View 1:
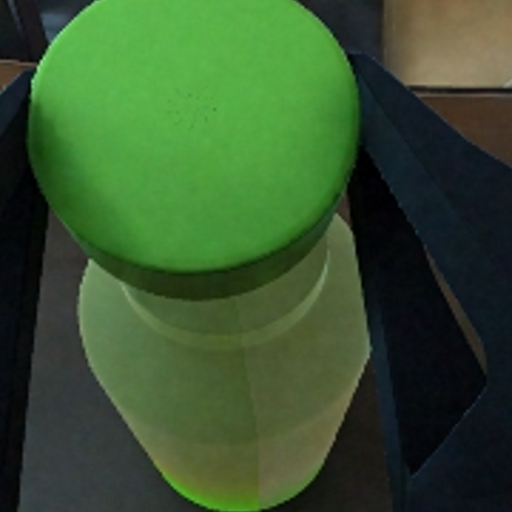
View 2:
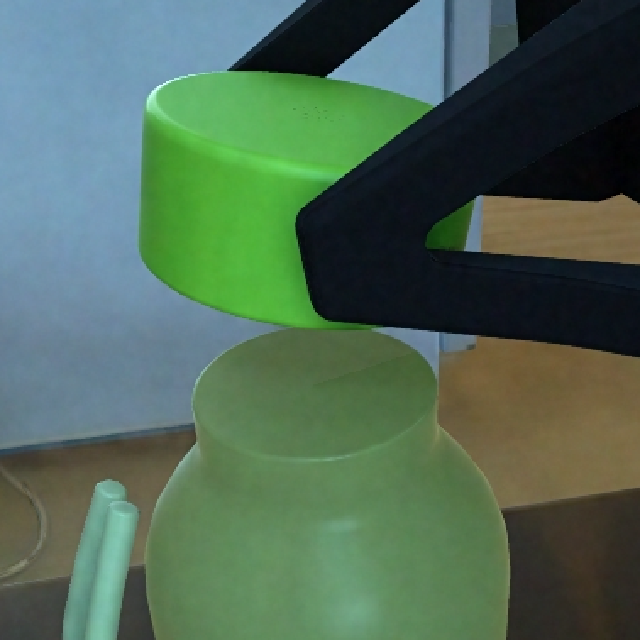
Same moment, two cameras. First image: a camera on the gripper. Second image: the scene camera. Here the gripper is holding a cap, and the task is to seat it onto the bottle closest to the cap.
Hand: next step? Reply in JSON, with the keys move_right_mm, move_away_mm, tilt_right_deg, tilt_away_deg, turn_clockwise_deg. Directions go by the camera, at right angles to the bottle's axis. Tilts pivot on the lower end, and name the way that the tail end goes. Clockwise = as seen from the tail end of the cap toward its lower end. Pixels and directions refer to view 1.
{"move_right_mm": 2.4, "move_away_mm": -2.0, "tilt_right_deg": 0, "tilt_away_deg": 12, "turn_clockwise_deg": 0}

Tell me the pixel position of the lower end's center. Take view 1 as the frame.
(197, 161)

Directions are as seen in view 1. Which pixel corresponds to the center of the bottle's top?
(220, 234)

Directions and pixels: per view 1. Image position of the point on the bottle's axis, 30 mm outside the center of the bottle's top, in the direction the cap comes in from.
(211, 150)

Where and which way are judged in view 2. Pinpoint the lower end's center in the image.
(298, 262)

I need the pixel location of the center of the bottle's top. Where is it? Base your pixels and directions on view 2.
(313, 384)

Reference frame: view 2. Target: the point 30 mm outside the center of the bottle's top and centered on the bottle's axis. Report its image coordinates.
(302, 216)

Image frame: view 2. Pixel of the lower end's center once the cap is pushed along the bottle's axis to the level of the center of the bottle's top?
(307, 394)

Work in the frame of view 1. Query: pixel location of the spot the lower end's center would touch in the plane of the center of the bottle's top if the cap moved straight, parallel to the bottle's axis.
(206, 226)

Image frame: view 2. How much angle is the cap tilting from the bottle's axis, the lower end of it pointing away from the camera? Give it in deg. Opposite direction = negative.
-4.5

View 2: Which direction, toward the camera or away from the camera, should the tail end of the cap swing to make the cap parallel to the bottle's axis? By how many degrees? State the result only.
Toward, 4.5°
